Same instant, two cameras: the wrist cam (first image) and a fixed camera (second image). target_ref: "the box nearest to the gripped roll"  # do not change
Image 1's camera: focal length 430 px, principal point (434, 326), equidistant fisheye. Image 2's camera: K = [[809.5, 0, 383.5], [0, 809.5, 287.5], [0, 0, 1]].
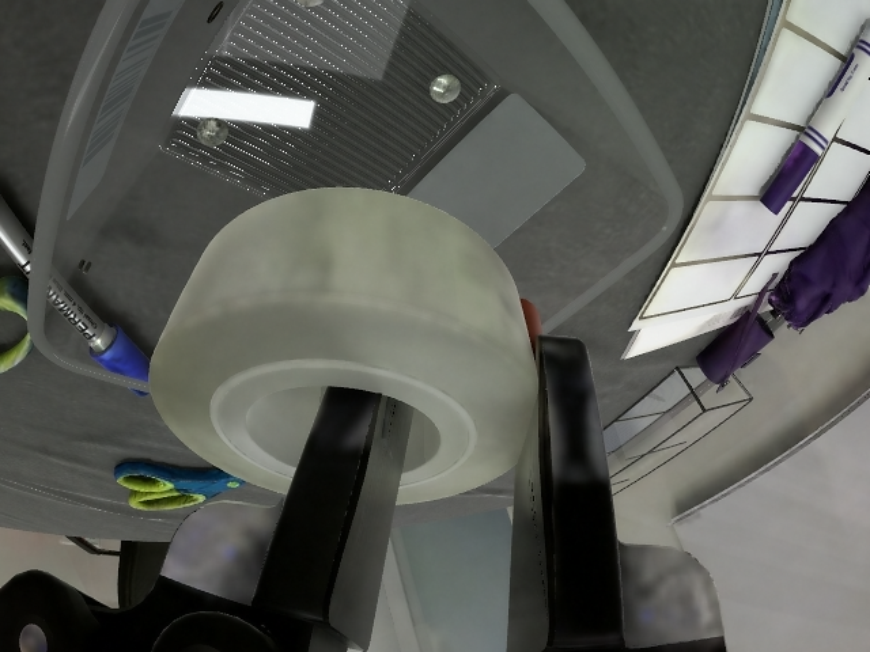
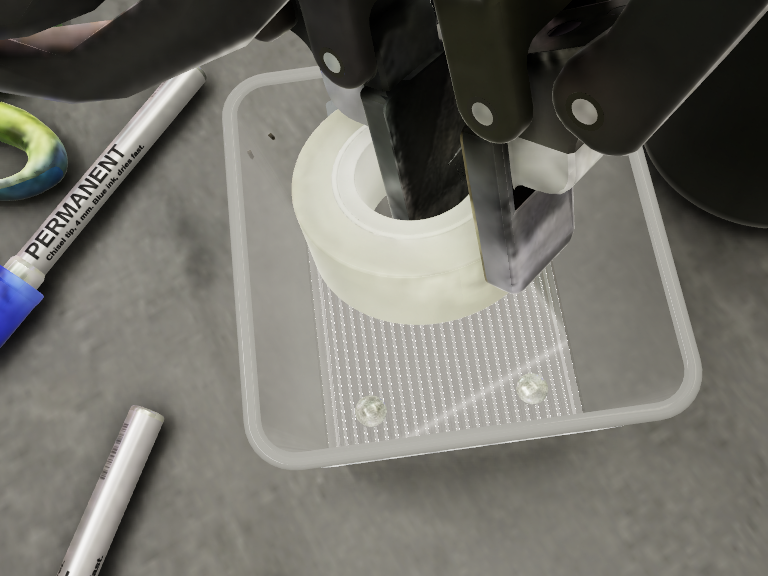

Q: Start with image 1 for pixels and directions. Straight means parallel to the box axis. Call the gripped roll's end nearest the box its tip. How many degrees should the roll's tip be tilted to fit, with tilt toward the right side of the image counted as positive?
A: -13.1°
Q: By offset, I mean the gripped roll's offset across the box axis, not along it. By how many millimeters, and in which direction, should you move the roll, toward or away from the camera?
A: 4 mm toward the camera
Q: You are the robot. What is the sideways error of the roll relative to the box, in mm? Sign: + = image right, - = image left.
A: -1 mm
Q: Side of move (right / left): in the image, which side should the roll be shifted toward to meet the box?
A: Right
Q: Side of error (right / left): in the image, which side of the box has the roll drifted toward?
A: Left
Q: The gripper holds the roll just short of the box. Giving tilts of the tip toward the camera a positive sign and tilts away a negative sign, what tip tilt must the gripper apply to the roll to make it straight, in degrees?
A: +5.6°
